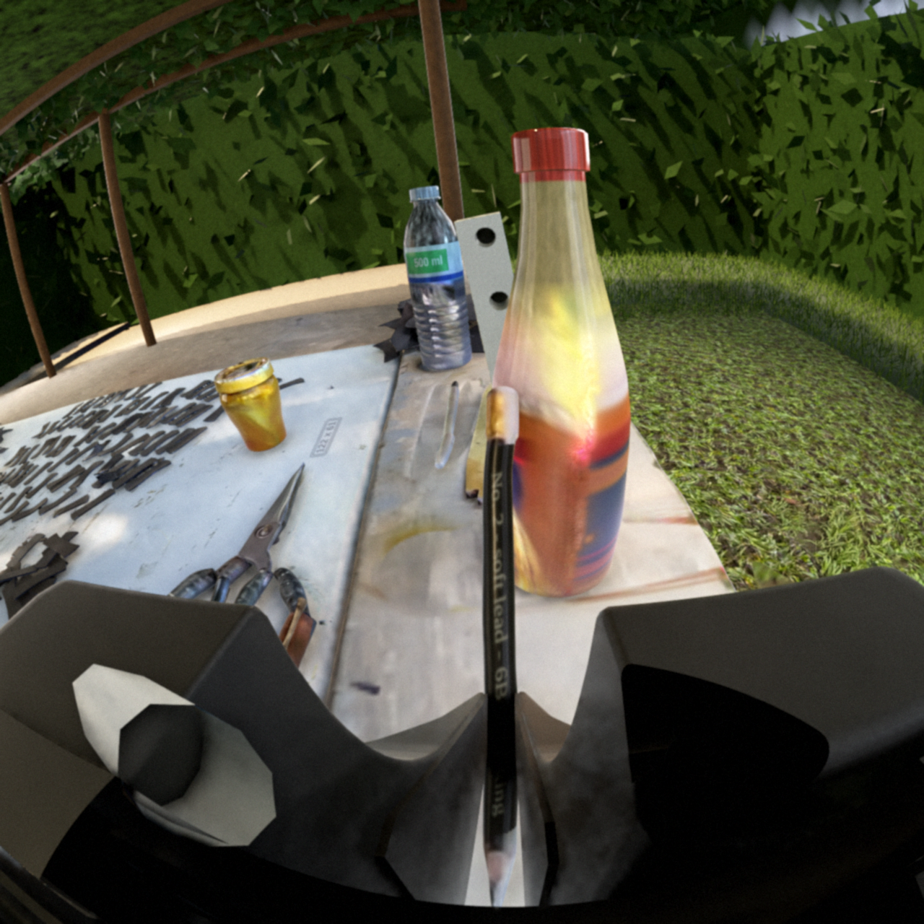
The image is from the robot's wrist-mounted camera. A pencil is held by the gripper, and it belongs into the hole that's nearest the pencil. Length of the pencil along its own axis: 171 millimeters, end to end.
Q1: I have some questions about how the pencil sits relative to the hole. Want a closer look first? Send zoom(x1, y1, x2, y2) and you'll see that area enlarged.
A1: zoom(380, 280, 670, 570)
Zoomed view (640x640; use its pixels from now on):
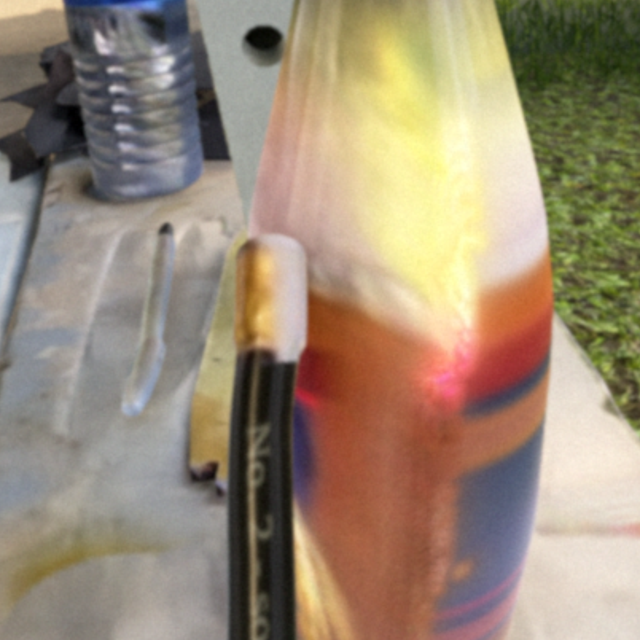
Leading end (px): (270, 252)
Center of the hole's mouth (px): (263, 46)
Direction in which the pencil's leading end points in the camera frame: [0.03, -0.87, 0.50]
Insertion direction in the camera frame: [0.07, -0.54, 0.84]
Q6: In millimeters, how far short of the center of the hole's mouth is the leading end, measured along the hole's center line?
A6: Can't tell exactly from nearly end-on: about 132 to 165 mm. A look from the side would settle it.
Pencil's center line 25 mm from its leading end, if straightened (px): (272, 322)
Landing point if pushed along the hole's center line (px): (263, 47)
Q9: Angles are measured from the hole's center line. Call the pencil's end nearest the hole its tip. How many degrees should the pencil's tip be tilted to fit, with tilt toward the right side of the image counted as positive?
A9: 2°
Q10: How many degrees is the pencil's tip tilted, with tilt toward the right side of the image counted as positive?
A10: -2°
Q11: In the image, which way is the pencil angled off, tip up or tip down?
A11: Tip up
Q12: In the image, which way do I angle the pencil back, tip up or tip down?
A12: Tip down
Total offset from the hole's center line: 0.3 mm
